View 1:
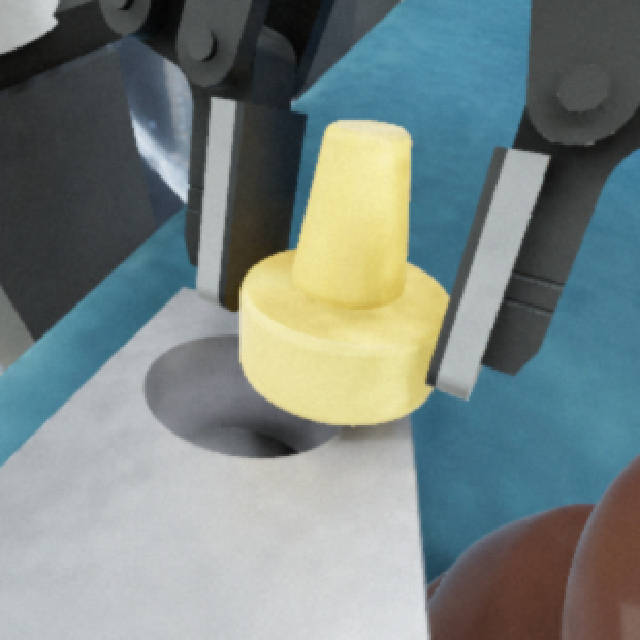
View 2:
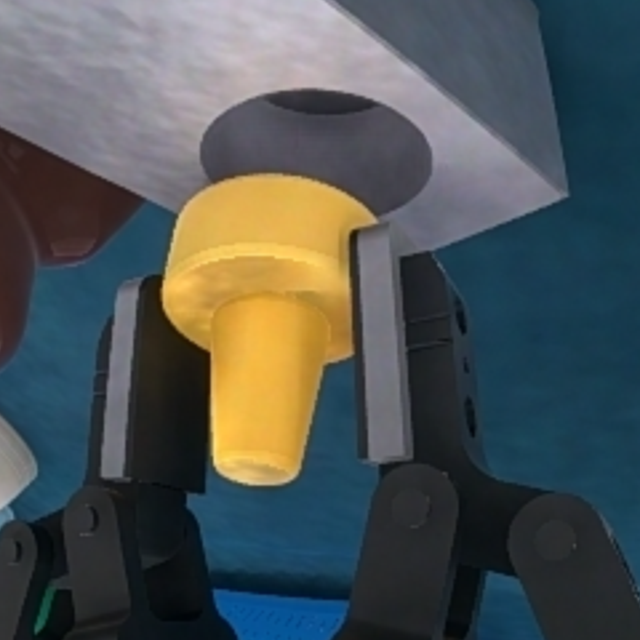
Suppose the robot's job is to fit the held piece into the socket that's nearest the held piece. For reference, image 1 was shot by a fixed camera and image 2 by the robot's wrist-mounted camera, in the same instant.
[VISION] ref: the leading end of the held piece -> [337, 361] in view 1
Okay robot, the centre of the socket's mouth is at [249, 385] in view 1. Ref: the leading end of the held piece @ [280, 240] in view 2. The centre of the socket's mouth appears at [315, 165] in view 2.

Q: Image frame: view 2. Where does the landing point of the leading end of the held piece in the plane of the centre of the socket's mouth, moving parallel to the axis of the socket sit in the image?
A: [282, 212]
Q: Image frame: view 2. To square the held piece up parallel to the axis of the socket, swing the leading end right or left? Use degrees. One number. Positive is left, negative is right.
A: 1
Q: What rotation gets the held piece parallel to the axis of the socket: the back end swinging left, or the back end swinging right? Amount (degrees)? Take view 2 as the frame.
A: right, 1 degree
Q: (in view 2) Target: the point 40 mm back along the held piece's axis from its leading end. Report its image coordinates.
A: [258, 444]
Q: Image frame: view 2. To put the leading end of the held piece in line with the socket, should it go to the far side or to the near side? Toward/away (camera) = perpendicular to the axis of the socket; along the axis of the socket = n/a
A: near side
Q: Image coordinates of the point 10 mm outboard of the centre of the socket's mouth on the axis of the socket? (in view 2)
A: [312, 215]
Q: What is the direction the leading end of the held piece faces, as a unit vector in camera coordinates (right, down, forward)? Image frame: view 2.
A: [0.06, -0.80, 0.60]
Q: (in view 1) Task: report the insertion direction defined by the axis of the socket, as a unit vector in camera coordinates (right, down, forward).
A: [-0.18, 0.89, 0.42]
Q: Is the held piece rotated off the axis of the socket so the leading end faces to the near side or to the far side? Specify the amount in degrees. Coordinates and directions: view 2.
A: far side, 8 degrees
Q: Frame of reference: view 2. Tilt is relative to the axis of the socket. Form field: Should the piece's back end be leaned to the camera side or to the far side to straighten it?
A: The back end should be leaned 8° to the far side.
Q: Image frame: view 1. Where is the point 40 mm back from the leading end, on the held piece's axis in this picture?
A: [364, 159]
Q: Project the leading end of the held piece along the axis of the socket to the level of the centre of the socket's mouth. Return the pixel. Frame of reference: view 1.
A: [330, 385]
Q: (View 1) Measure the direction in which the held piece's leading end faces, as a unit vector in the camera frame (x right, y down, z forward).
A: [-0.07, 0.86, 0.51]
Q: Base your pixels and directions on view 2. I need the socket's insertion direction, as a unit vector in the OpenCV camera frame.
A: [0.05, -0.87, 0.48]
